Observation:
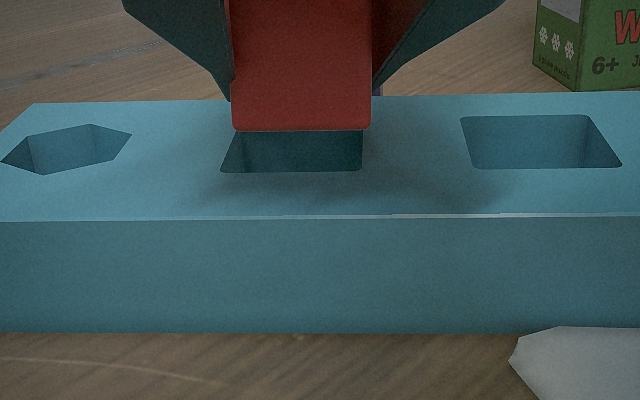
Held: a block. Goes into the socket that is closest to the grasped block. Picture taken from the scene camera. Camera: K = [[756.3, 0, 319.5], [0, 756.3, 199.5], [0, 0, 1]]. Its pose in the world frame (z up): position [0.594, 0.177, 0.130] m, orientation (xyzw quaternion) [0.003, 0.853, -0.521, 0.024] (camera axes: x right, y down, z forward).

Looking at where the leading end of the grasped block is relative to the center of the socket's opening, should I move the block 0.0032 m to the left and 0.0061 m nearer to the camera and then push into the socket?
No. Swing the block's upper end 8 deg nearer to the camera, pivoting on its leading end. Turn it 2 deg clockwise, as seen from its upper end. Then make that move, and guide it straight in.
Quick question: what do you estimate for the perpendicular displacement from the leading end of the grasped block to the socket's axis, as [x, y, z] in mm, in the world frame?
[2.8, 6.3, 0.0]
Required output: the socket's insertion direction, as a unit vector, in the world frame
[0.00, 0.00, -1.00]
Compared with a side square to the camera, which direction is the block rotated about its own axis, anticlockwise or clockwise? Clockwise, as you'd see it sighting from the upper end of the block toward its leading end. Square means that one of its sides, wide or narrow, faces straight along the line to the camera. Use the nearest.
Clockwise
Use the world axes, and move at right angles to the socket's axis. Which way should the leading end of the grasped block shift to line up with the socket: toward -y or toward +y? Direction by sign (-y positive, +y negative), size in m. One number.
-0.0063
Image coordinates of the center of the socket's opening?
(296, 143)
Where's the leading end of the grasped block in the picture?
(304, 117)
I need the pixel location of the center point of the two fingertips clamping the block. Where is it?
(295, 79)
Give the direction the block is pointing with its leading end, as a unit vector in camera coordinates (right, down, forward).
[0.02, 0.95, 0.32]
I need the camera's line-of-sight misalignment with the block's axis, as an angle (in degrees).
77 deg
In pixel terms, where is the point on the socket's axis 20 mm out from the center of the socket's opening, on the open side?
(292, 83)
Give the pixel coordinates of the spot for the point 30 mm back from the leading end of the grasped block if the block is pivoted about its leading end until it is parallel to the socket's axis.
(299, 23)
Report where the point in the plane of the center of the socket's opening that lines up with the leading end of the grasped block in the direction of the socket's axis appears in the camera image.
(305, 135)
